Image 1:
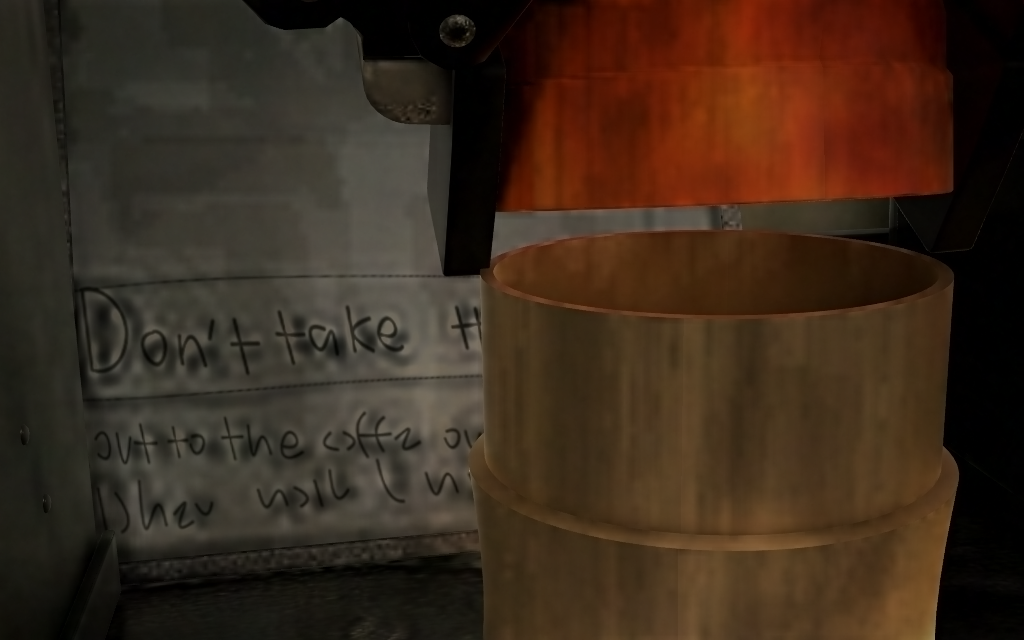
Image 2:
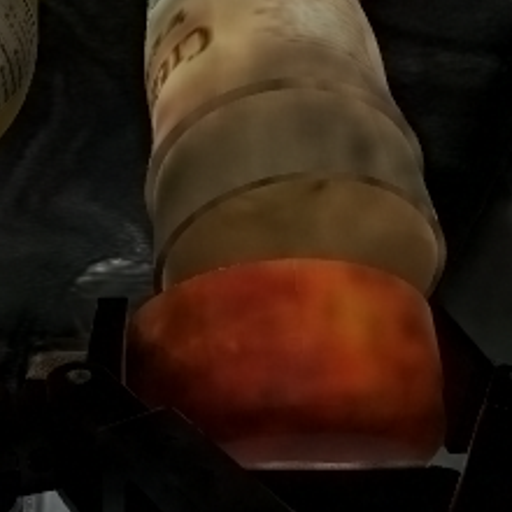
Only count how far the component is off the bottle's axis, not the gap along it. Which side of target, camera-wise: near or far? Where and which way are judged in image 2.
Far.
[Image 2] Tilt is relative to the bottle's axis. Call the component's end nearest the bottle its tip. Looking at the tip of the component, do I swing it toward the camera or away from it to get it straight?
Away
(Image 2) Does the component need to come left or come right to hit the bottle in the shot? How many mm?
Right, 7.5 mm
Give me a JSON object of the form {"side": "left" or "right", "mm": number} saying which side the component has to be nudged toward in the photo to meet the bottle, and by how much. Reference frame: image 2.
{"side": "right", "mm": 7.5}
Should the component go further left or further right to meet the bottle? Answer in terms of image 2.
right
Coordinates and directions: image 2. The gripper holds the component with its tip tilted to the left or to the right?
The tip is tilted to the right.
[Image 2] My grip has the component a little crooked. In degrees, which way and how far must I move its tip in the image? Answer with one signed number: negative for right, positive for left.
2°
